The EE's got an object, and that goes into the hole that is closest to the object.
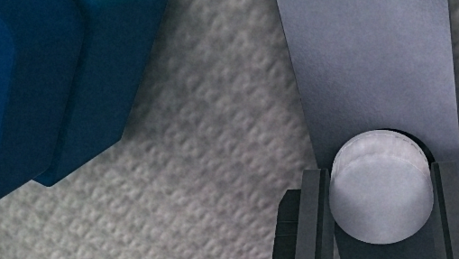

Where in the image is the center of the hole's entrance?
(387, 174)
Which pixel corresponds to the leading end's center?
(380, 174)
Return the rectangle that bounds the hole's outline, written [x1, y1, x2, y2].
[338, 128, 437, 215]
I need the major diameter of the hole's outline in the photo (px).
99 px
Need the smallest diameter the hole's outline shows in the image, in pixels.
87 px
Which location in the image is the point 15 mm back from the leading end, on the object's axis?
(381, 197)
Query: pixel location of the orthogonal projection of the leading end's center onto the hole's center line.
(387, 176)
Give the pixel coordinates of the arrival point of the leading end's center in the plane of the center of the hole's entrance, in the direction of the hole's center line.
(380, 172)
